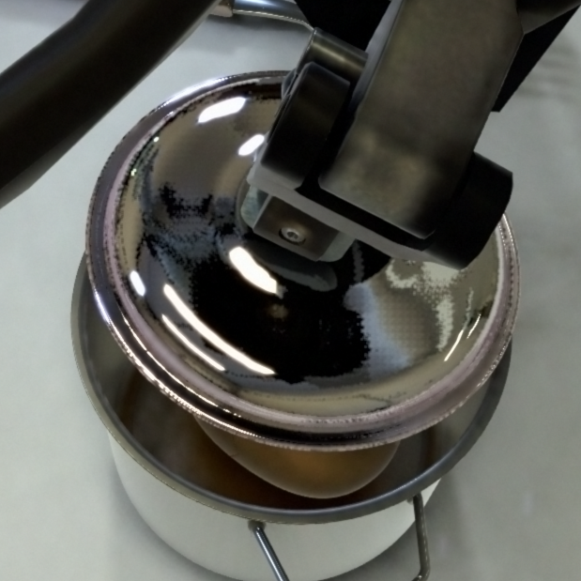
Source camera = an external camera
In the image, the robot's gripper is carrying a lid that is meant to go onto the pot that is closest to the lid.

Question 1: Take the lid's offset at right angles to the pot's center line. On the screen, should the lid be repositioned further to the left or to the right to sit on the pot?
It should be repositioned further to the left.

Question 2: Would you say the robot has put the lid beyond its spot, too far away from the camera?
Yes

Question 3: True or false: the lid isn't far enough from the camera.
False

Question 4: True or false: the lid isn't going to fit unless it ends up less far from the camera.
True

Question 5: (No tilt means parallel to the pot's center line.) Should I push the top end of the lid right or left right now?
Left

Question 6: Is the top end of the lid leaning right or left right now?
Right

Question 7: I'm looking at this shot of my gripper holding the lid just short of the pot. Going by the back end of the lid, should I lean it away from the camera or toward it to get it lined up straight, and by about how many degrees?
Toward the camera, 2°

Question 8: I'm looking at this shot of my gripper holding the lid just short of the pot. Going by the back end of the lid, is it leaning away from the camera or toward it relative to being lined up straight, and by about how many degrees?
Away from the camera, 2°

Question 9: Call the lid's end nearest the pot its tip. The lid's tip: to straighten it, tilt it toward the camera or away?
Away, by 2°.
